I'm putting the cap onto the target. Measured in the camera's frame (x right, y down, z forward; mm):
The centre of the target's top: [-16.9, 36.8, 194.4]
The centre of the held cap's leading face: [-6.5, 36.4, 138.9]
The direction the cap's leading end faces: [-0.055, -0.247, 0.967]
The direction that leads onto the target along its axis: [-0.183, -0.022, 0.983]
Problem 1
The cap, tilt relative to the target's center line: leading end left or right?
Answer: Right

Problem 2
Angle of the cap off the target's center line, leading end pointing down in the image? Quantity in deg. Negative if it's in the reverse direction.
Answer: -13

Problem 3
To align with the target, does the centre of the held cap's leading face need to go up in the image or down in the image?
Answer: Down
